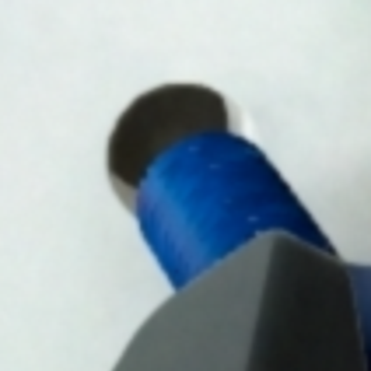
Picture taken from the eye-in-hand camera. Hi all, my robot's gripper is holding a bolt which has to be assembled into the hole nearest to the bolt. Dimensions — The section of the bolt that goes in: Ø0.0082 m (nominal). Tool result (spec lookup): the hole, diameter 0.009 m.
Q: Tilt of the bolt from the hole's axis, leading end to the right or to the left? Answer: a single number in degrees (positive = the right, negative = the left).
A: -10
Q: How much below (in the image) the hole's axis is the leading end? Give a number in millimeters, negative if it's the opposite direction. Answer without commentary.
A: 0.4
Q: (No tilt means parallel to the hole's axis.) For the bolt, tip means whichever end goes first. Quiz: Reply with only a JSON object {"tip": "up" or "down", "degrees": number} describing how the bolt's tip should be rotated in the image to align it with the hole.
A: {"tip": "down", "degrees": 16}
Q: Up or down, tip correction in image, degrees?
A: Down 16°
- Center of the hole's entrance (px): [183, 157]
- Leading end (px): [202, 194]
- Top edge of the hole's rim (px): [183, 83]
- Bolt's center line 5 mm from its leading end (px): [228, 233]
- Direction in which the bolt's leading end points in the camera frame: [-0.27, -0.44, 0.86]
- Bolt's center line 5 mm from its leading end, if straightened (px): [213, 210]
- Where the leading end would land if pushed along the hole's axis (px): [182, 164]
